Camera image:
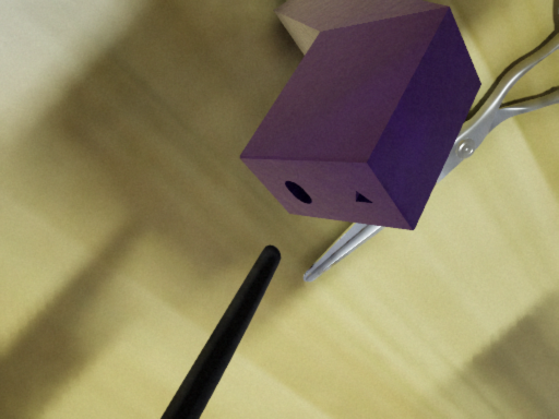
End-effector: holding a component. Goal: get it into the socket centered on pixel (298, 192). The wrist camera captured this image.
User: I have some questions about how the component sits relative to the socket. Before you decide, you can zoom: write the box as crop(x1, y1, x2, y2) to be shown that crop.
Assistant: crop(110, 79, 450, 419)
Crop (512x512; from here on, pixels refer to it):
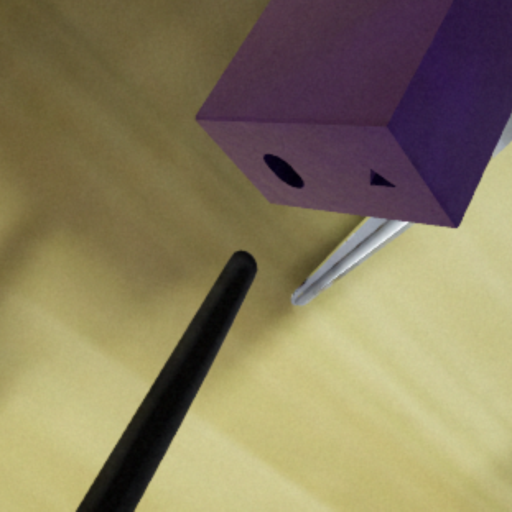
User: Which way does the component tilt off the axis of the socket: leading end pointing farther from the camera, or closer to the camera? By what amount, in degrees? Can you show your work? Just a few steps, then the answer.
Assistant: If it were straight, the component would be seen about 73° from end-on
It's seen about 73° from end-on
Its rear end leans 73 - 73 = 0°
Answer: 0 degrees
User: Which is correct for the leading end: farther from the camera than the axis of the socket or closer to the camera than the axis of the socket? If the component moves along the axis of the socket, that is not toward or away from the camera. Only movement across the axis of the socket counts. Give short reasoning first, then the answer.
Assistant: Leading end at (249, 254), socket at (283, 171)
Gap along the axis ≈ 14.6 mm
Pushed straight in, it lands at (304, 159)
Its miss has a component of 20.4 px closer to the camera
Scale that way ≈ 3.2 px/mm
Offset = 20.4 / 3.2 = 6.4 mm
Answer: closer
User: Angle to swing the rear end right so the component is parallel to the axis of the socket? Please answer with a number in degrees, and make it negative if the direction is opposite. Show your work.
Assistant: Leading end at (249, 254)
20 mm back along its center line: (165, 405)
If it were straight, that would be at (164, 404)
The difference has a component of 1.1 px right
At about 9.03 px/mm, that's 1.1 / 9.03 = 0.1 mm
Its rear end leans asin(0.1 / 20) = 0° that way
Answer: 0
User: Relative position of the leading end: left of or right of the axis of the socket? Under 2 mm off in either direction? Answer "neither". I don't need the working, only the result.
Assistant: neither
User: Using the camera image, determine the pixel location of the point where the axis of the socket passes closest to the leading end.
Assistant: (231, 261)
